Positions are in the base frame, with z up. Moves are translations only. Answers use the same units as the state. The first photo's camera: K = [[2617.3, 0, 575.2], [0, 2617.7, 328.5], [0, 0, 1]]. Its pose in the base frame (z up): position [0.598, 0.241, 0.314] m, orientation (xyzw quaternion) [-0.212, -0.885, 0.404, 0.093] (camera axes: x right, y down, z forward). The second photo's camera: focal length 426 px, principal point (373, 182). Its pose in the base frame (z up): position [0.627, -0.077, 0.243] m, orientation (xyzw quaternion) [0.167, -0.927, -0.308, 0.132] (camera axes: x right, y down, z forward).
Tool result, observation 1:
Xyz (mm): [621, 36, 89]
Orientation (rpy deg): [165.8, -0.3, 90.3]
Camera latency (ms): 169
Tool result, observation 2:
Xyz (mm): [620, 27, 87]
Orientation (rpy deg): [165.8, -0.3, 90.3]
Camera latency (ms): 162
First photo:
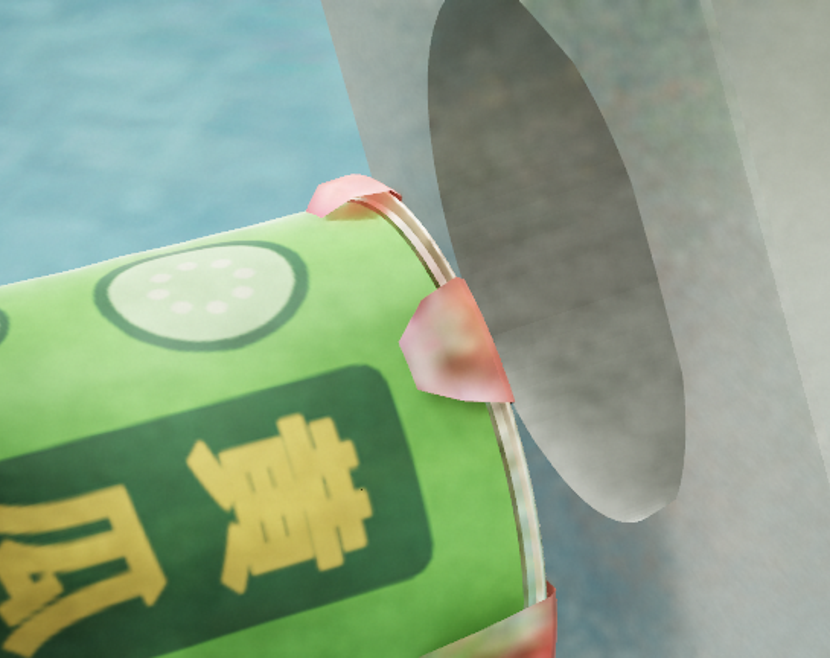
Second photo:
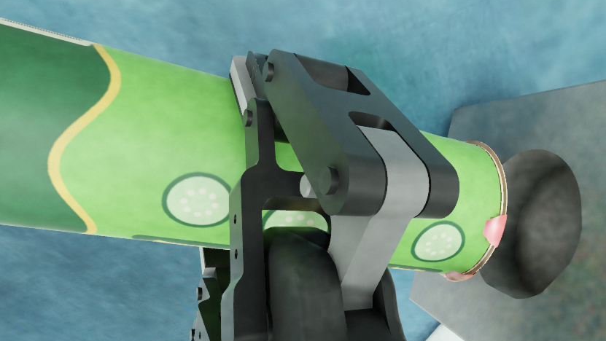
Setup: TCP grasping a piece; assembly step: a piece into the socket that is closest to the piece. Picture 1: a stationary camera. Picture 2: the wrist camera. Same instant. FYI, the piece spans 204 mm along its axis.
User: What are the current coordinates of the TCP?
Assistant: [620, 27, 87]
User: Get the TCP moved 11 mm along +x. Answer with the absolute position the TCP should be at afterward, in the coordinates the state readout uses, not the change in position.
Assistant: [631, 27, 87]
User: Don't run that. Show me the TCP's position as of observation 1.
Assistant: [621, 36, 89]
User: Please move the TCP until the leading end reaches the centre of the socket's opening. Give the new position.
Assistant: [598, 15, 101]
